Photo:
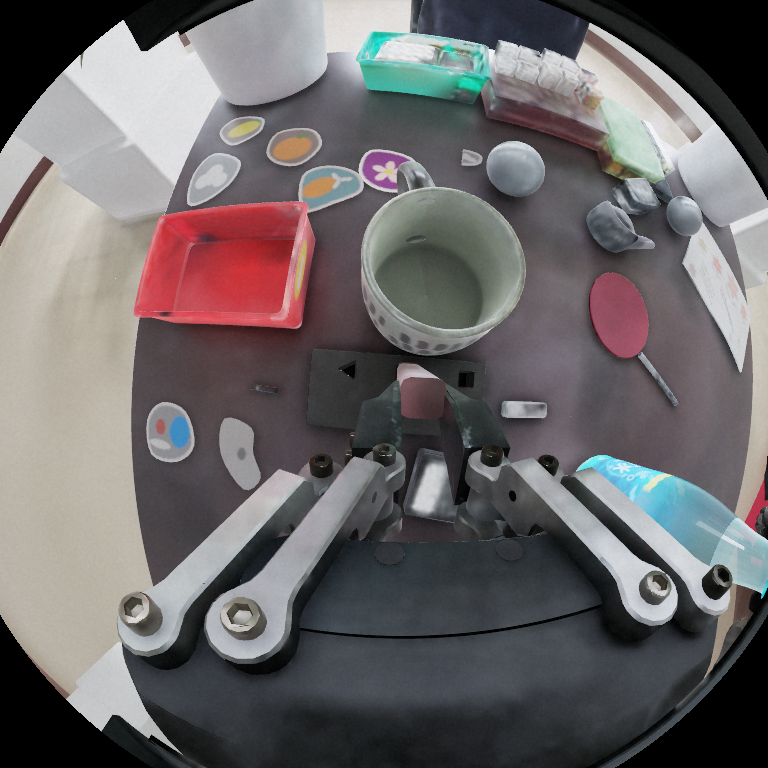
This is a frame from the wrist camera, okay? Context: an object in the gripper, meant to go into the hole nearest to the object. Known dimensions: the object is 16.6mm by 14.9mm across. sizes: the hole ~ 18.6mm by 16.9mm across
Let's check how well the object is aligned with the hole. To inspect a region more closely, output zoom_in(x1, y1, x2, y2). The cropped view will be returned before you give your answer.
zoom_in(350, 330, 450, 430)
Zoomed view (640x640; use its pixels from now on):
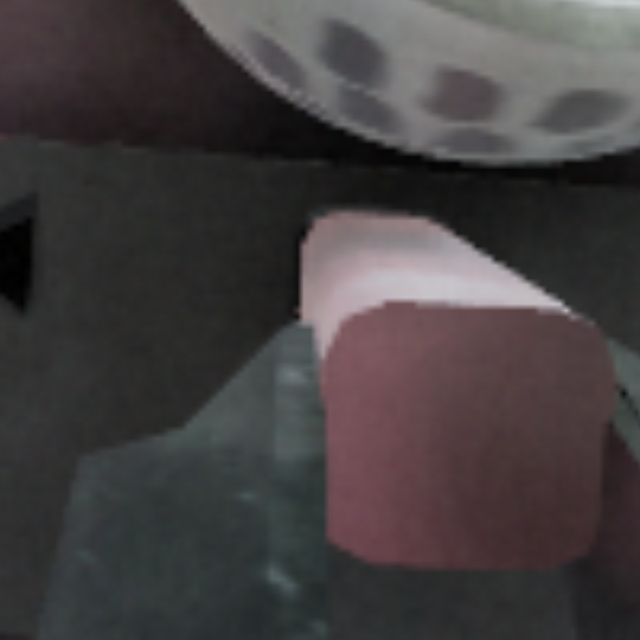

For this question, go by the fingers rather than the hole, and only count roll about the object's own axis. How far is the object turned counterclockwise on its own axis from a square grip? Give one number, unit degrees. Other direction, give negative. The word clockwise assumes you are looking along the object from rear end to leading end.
-1

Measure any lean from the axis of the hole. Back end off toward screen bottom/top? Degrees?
Toward screen bottom, 7°

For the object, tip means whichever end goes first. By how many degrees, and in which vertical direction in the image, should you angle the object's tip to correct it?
7° down

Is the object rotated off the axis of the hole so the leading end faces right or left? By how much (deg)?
right, 2°

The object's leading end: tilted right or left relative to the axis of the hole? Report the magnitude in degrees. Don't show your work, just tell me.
right, 2°
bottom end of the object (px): [375, 281]
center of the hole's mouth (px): [375, 282]
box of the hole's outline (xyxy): [291, 205, 459, 359]
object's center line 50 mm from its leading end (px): [401, 325]
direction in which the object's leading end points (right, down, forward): [0.03, -0.11, 0.99]
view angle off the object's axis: 5°
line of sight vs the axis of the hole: 6°

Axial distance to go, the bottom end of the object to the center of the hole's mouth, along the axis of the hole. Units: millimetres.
Can't tell exactly from nearly end-on: roughly 0 to 6 mm. A look from the side would settle it.
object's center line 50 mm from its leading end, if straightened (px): [424, 255]
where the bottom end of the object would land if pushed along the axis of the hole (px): [374, 282]
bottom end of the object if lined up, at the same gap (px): [377, 281]
